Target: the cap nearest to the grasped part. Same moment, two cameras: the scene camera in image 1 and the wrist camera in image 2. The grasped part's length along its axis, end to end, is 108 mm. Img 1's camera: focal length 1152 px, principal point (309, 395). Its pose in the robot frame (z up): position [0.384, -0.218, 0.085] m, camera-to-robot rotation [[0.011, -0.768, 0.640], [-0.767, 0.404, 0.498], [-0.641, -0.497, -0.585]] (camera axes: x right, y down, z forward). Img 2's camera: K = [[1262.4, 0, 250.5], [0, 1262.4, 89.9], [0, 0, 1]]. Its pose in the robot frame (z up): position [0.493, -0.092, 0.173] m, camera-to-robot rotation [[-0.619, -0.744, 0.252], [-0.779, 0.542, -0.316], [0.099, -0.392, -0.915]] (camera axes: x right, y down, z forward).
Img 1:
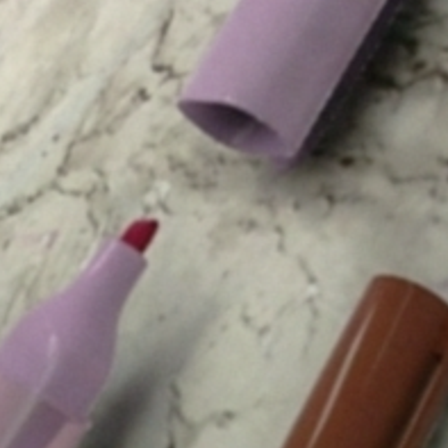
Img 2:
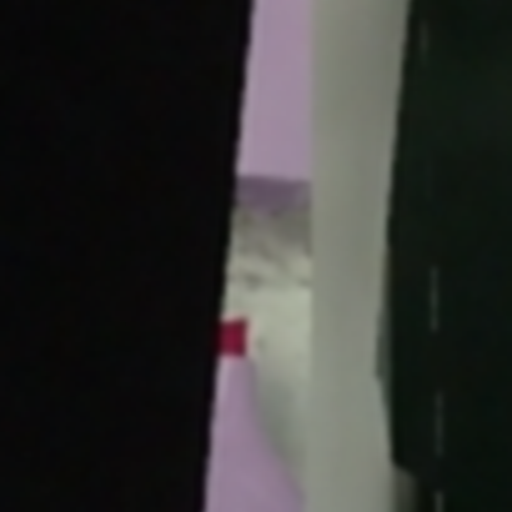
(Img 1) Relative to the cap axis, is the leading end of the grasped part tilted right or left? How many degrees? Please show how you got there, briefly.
Leading end at (151, 218)
30 mm back along its center line: (38, 387)
If it were straight, that would be at (47, 392)
The difference has a component of 10.7 px left
At about 7.01 px/mm, that's 10.7 / 7.01 = 1.5 mm
Its tail end leans asin(1.5 / 30) = 3° that way, so its leading end points right
Answer: right, 3°

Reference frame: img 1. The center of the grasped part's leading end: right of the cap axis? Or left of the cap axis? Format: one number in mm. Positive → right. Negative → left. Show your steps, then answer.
Leading end at (151, 218), cap at (234, 128)
Gap along the axis ≈ 17.5 mm
Pushed straight in, it lands at (209, 119)
Its miss has a component of 25.6 px left
Scale that way ≈ 6.81 px/mm
Offset = 25.6 / 6.81 = 3.8 mm
Answer: -3.8

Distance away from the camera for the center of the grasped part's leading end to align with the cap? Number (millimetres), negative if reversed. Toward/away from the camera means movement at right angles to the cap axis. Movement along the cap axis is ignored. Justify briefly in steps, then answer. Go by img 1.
Img 1: leading end at (151, 218), cap at (234, 128)
Img 2: leading end at (232, 316), cap at (272, 192)
Let g be the gap along the axis, d the offset away from img 1's camera, and s the offset to the right in img 1
s ≈ -3.8 mm
In img 1 it looks 17.6 mm out along the axis: 0.96 g + 0.27 d = 17.6
In img 2 it looks -4.1 mm across the axis (right is positive): -0.94 d + 0.35 s = -4.1
Solving: g = 17.5 mm, d = 2.9 mm
Answer: -2.9

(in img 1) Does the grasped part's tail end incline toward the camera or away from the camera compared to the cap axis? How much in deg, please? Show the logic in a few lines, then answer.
If it were straight, the grasped part would be seen about 80° from end-on
It's seen about 79° from end-on
Its tail end leans 80 - 79 = 1° toward the camera, so its leading end points away from the camera
Answer: toward, 1°
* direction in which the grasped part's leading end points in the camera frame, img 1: [0.53, -0.84, 0.14]
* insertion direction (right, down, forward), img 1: [0.49, -0.87, 0.11]
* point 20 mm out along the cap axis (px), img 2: (263, 341)
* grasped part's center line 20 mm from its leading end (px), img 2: (221, 476)
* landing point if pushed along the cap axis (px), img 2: (242, 185)
